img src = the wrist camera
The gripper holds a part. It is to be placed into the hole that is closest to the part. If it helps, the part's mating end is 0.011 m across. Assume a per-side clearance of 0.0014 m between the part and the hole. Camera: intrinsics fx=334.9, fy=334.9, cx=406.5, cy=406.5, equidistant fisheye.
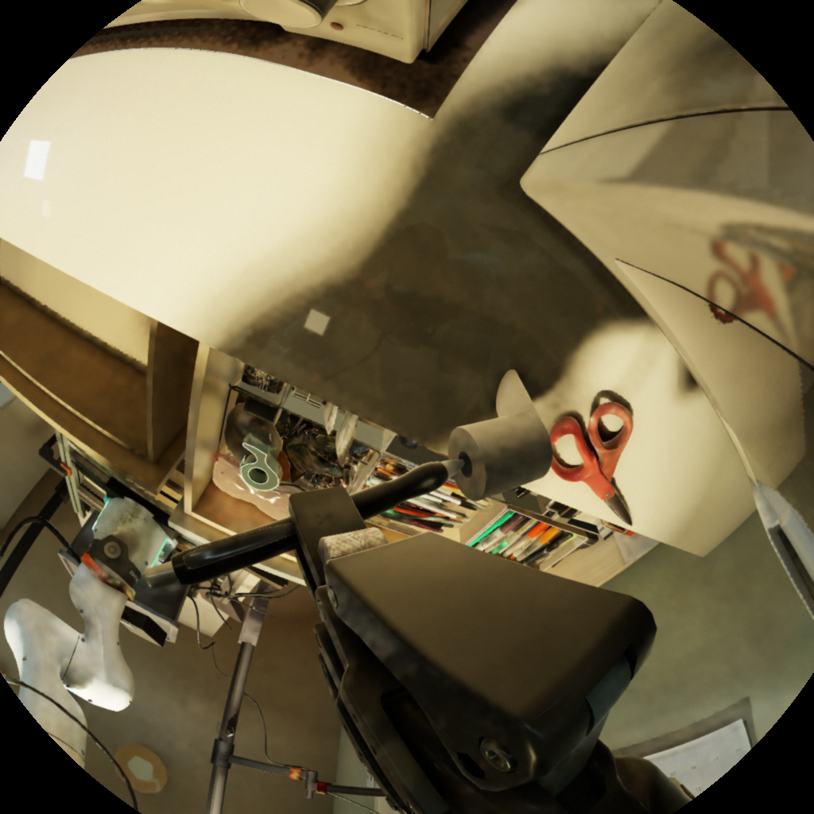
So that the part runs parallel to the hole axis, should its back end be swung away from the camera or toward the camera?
away
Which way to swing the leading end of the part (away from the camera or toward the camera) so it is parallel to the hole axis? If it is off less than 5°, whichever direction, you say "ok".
toward
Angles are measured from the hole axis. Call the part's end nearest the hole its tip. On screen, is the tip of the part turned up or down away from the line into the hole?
up
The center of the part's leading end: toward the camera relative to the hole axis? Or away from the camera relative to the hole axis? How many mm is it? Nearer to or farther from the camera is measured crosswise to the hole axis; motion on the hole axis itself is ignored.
0 mm
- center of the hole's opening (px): (465, 464)
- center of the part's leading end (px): (463, 462)
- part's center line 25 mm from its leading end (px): (426, 478)
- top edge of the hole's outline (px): (461, 451)
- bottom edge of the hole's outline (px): (468, 477)
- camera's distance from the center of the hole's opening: 16.8 cm
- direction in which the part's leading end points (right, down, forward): [0.76, -0.18, 0.63]
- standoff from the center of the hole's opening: 1 mm
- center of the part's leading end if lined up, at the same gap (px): (464, 465)
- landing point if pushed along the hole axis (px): (464, 461)
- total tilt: 21°
